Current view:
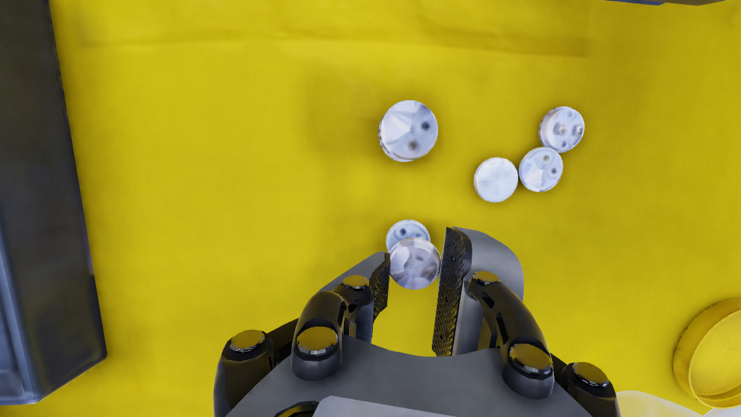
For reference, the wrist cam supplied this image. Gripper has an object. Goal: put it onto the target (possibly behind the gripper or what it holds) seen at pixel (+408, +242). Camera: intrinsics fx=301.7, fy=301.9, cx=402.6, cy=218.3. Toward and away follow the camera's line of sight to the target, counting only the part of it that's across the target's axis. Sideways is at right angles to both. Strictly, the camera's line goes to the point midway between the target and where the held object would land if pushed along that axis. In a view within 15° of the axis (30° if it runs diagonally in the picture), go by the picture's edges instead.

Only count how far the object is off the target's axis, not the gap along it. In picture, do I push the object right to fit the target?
Yes

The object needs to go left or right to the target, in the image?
Right

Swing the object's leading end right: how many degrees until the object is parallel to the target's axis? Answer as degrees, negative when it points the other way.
-10

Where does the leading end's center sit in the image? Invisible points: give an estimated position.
(414, 261)

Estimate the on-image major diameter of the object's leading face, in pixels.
53 px

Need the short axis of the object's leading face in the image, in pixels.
48 px

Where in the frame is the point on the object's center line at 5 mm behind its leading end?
(414, 266)

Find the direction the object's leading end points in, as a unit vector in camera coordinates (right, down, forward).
[0.03, -0.31, 0.95]

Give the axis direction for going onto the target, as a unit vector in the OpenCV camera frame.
[-0.12, -0.22, 0.97]

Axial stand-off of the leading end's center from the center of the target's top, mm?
29.0 mm

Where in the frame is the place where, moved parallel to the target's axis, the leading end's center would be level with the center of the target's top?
(406, 244)

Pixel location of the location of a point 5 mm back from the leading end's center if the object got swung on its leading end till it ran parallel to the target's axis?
(415, 265)

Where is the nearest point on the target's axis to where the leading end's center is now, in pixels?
(416, 260)

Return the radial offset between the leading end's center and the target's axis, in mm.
1.5 mm
